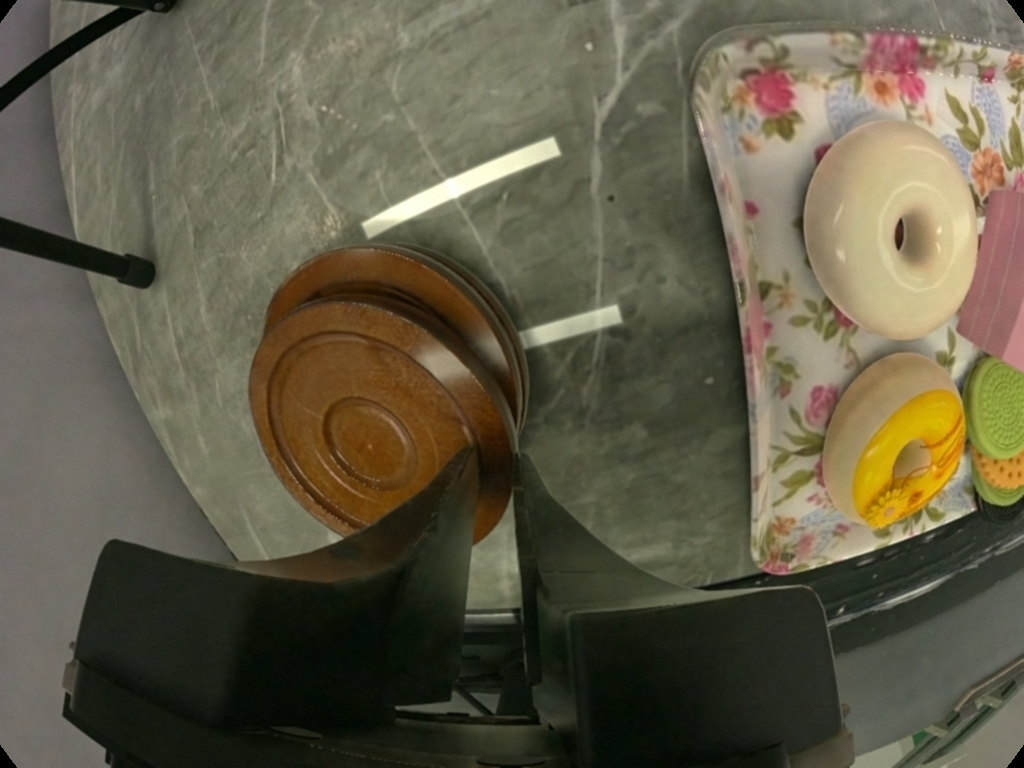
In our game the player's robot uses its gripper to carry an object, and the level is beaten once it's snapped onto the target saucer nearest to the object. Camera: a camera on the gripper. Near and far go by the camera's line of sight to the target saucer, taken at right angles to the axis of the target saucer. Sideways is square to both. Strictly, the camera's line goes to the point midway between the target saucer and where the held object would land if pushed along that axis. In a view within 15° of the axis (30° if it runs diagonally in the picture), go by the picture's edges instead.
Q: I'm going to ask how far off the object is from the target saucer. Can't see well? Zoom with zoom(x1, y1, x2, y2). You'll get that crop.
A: zoom(50, 90, 670, 710)
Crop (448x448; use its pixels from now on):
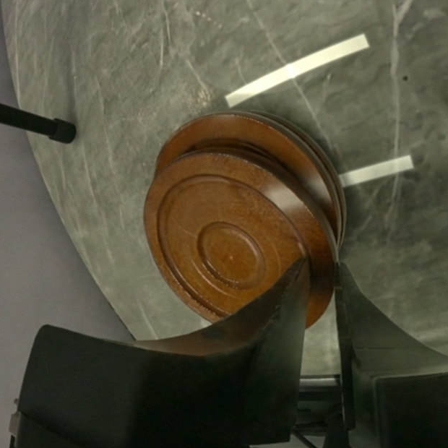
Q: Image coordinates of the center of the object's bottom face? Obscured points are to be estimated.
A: (236, 249)
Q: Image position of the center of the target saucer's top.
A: (231, 222)
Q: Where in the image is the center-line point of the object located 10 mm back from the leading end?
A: (227, 259)
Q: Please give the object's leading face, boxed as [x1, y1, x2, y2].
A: [156, 146, 338, 325]
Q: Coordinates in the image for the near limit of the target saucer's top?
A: (301, 148)
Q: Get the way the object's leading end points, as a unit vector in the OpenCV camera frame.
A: [0.20, -0.42, 0.89]
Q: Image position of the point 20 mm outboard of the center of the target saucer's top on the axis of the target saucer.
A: (211, 241)
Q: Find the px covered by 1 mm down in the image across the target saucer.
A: 1.9
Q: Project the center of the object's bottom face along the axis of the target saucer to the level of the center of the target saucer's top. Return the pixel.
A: (238, 247)
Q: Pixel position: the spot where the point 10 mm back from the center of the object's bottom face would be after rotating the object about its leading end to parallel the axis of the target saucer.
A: (227, 259)
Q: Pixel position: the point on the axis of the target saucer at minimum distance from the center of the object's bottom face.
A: (229, 224)
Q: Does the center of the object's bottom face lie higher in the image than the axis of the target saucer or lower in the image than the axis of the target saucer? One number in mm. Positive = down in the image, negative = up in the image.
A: 12
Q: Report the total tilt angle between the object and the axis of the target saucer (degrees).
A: 0°
